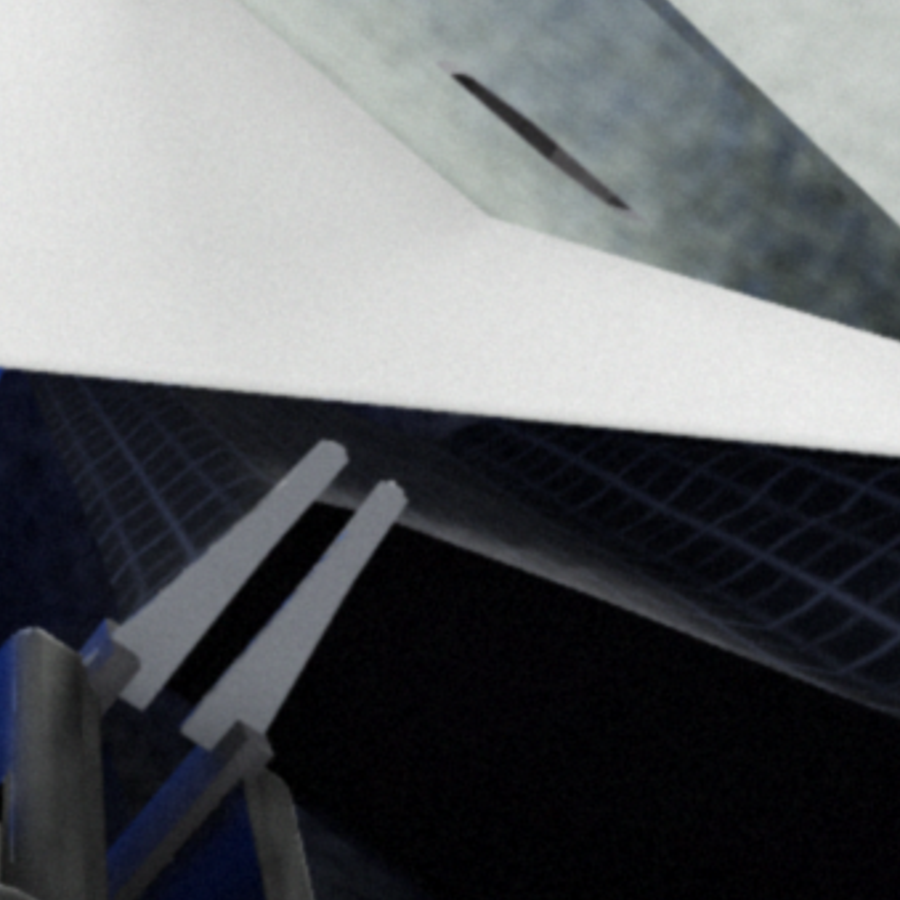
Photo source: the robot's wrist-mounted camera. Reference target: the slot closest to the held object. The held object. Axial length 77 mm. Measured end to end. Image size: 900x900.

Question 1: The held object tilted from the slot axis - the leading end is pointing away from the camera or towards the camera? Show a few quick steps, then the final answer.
Leading end at [369, 465]
30 mm back along its center line: [145, 737]
If it were straight, that would be at [142, 743]
The difference has a component of 5.7 px away from the camera
At about 2.85 px/mm, that's 5.7 / 2.85 = 2.0 mm
Its tail end leans asin(2.0 / 30) = 4° that way, so its leading end points towards the camera
Answer: towards
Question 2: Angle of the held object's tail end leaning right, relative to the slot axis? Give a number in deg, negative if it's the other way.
0
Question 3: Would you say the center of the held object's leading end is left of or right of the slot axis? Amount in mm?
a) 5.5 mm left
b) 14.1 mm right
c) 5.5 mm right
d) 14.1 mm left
c
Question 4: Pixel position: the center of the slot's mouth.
[540, 141]
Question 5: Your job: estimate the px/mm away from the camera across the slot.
3.1
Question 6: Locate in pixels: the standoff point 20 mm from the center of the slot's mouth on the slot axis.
[375, 346]
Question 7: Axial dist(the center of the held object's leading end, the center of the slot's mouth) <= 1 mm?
no
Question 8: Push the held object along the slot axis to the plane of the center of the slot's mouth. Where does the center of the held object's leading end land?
[595, 188]
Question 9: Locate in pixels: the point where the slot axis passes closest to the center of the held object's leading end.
[313, 423]
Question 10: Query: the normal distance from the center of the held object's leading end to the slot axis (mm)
6.0 mm
